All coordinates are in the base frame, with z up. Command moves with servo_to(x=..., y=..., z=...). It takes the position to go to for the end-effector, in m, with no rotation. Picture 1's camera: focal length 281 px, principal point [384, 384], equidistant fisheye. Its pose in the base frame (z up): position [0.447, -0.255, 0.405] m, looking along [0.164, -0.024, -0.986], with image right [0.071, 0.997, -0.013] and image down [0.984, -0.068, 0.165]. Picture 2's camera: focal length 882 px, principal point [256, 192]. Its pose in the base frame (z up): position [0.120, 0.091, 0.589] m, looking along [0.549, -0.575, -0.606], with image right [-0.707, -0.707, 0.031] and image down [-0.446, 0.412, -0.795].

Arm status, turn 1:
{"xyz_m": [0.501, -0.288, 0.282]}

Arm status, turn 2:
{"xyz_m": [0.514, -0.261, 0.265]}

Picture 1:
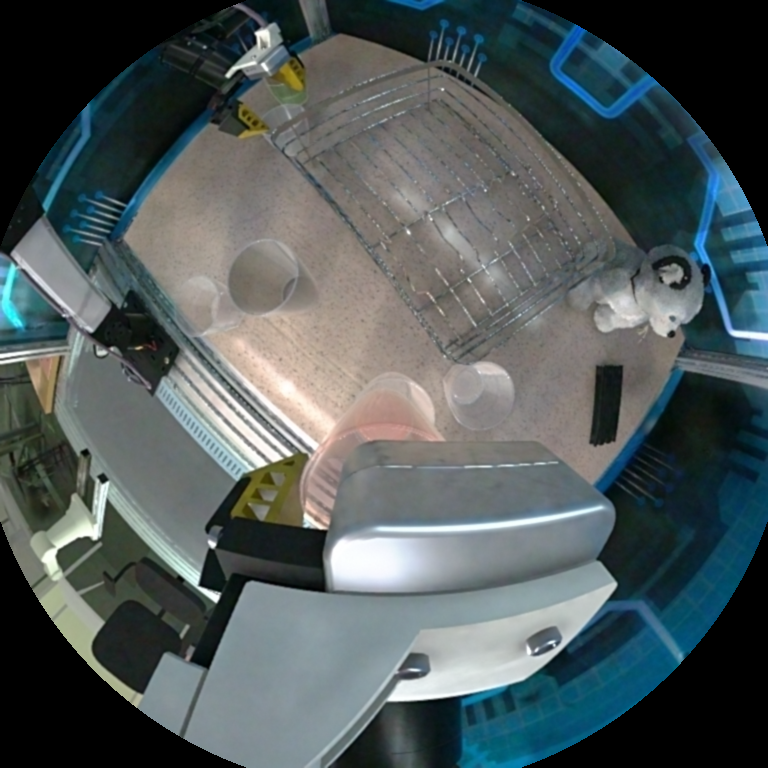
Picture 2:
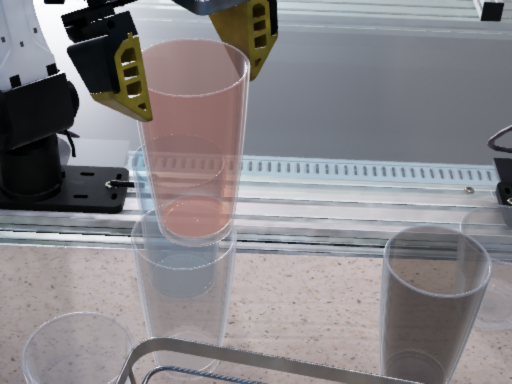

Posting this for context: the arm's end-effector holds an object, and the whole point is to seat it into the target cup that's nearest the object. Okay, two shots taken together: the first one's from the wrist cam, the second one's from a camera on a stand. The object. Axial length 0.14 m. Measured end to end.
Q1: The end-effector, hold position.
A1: servo_to(x=0.514, y=-0.261, z=0.265)
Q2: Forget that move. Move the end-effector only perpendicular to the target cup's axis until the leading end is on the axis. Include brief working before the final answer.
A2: Now at [0.514, -0.261, 0.265]
Move by [0.004, 0.009, 0.000]
x: 0.514 + 0.004 = 0.518
y: -0.261 + 0.009 = -0.252
z: 0.265 + 0.000 = 0.265
=> servo_to(x=0.518, y=-0.252, z=0.265)
